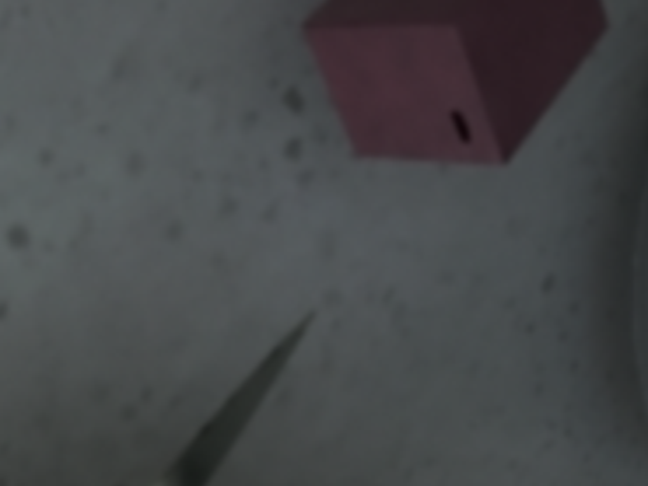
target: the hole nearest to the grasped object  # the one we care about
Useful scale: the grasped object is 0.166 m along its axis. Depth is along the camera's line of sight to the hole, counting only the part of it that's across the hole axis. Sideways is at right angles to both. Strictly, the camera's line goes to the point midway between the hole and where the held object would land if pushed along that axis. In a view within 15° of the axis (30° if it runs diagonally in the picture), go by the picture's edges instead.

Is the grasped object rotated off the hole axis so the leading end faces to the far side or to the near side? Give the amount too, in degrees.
far side, 3.2 deg
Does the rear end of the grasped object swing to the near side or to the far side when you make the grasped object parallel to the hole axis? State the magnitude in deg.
far side, 3.2 deg
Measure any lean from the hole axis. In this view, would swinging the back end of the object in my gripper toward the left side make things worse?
No
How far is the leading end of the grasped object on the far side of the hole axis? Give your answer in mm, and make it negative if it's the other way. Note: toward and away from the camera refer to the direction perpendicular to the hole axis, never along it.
4
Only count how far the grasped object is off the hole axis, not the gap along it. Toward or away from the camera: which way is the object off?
Away from the camera
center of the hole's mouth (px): (461, 126)
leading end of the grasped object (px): (315, 308)
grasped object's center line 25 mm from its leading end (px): (202, 459)
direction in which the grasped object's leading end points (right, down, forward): [0.47, -0.60, 0.65]
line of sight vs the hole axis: 48.1 deg
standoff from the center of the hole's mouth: 33 mm
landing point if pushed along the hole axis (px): (448, 144)
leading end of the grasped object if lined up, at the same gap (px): (327, 292)
